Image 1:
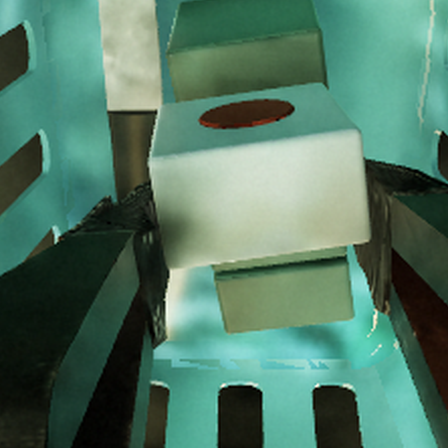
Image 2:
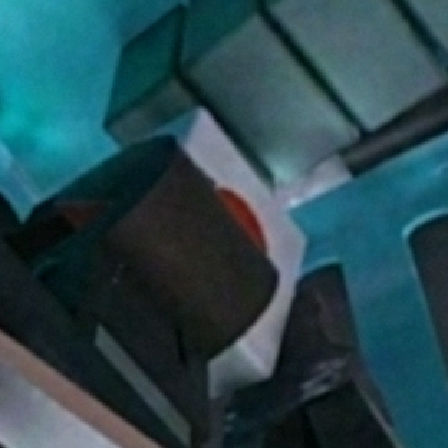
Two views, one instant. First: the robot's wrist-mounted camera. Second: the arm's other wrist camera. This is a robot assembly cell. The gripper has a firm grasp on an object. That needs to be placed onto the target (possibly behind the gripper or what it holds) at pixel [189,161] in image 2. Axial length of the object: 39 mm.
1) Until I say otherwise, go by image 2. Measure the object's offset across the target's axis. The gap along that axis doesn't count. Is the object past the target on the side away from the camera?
No

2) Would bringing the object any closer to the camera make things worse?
Yes

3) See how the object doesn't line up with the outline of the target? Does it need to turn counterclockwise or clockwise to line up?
counterclockwise

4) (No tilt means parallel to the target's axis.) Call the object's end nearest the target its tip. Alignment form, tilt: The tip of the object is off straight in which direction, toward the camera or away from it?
The tip is off straight by 3° toward the camera.

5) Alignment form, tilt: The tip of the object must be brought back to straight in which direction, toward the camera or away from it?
The tip must be brought back 3° away from the camera.

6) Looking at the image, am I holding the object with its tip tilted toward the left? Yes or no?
No

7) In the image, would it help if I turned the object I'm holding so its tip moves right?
No

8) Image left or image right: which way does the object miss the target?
Image right
